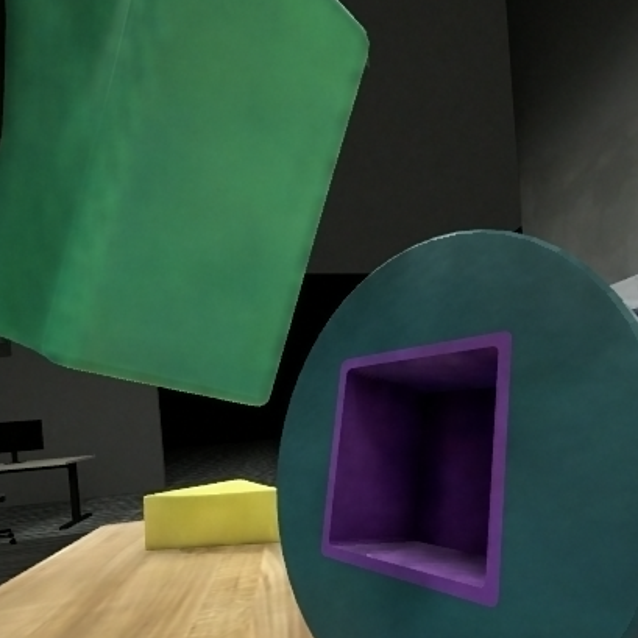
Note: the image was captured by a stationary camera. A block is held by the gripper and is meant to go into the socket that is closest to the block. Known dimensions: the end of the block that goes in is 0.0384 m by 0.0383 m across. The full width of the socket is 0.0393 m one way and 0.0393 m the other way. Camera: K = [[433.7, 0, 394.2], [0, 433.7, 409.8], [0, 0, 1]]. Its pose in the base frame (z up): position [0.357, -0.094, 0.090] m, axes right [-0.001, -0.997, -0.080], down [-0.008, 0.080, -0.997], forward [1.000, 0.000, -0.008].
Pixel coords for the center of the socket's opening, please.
(402, 457)

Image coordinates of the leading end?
(252, 240)

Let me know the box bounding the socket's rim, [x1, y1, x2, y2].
[327, 343, 498, 590]

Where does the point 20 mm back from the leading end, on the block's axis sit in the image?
(68, 151)

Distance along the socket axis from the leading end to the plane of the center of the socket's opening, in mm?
37.4 mm

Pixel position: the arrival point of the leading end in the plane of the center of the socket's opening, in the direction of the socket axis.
(430, 327)

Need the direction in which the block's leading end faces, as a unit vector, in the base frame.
[0.69, -0.69, -0.24]

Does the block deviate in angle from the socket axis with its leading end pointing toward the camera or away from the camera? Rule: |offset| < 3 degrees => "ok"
ok

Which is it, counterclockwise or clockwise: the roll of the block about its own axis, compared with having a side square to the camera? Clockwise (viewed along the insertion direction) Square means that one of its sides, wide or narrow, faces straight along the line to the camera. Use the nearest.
counterclockwise

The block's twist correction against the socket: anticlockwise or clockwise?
The twist correction is anticlockwise.
